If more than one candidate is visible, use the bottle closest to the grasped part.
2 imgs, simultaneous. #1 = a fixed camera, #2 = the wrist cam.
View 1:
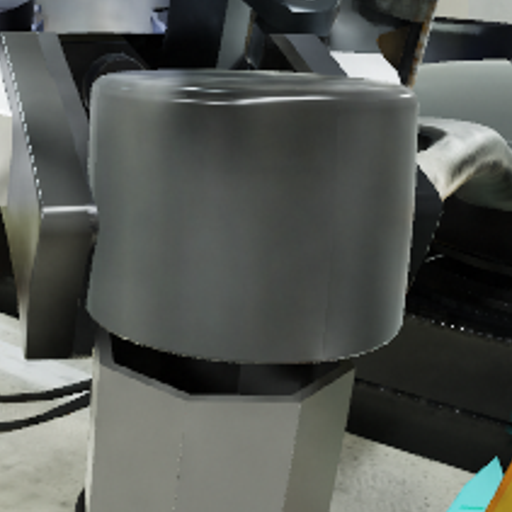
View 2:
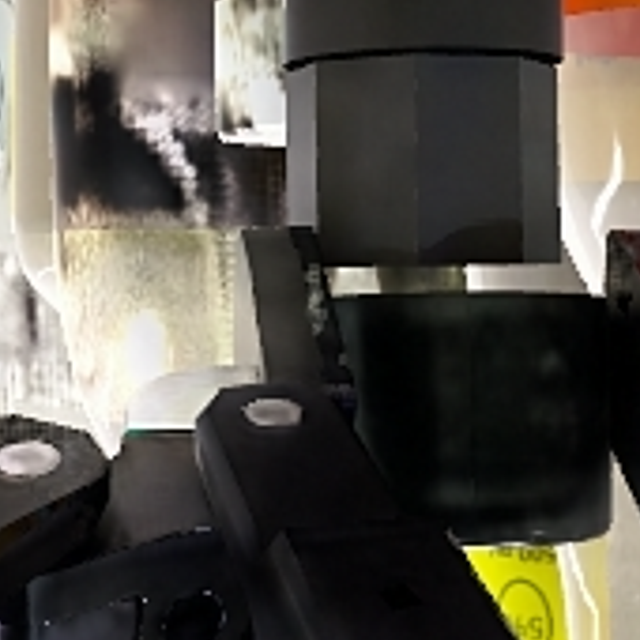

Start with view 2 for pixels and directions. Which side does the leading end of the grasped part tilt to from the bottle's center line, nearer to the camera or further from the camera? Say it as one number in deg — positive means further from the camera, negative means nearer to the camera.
+4
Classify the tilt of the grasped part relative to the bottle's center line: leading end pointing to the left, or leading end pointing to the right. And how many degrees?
left, 1°
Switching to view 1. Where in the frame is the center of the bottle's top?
x=221, y=345
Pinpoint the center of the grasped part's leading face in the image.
x=243, y=311
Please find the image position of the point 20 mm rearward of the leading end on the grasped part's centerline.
x=254, y=121
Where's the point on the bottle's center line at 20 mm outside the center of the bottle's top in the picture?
x=237, y=158
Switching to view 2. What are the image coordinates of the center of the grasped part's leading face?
x=446, y=298
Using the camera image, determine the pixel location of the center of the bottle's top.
x=422, y=265
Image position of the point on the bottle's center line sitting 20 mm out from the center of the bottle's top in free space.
x=425, y=457
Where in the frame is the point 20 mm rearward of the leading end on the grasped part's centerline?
x=452, y=491
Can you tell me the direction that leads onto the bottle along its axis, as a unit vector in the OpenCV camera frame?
[-0.01, -1.00, 0.07]
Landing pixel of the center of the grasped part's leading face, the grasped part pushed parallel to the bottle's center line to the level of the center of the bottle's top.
x=445, y=265
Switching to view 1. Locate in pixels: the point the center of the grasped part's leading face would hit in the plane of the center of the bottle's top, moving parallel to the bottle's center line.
x=239, y=341
